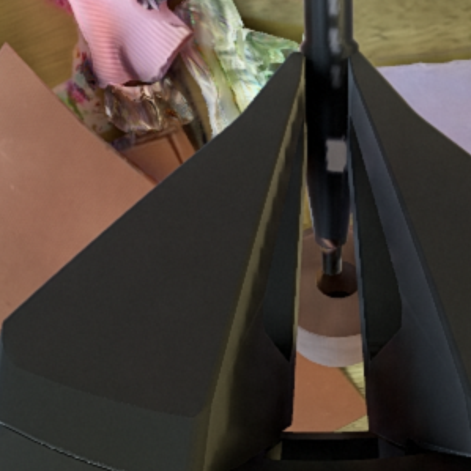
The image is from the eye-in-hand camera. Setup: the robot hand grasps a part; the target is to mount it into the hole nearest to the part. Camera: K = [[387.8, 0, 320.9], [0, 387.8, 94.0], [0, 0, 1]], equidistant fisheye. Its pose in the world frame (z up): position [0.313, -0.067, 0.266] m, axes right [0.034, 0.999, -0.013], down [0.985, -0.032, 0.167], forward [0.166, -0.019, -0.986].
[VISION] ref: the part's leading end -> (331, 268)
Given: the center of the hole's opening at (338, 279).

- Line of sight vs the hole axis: 29°
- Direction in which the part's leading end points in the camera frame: [0.03, 0.95, 0.30]
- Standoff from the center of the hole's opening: 0.25 cm
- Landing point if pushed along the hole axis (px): (332, 273)
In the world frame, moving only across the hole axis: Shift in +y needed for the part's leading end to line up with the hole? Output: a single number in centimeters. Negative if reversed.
0.18
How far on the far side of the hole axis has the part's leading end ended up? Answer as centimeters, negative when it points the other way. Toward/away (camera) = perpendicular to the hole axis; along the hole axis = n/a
0.20
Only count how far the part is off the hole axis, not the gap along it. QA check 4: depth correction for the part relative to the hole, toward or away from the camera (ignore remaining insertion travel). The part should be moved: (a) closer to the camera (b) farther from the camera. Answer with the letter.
a
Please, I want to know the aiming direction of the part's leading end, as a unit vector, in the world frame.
[0.99, -0.01, -0.14]
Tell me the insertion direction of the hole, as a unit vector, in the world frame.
[0.91, 0.00, -0.41]
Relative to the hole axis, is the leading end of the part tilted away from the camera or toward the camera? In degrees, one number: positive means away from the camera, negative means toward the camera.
-16
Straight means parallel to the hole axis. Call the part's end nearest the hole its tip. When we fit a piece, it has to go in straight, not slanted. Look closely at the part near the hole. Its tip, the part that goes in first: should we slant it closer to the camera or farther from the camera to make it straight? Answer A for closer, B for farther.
B
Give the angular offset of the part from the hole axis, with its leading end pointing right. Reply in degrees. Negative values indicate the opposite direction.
0
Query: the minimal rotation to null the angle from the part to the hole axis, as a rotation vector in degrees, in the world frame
[0, 16, 1]
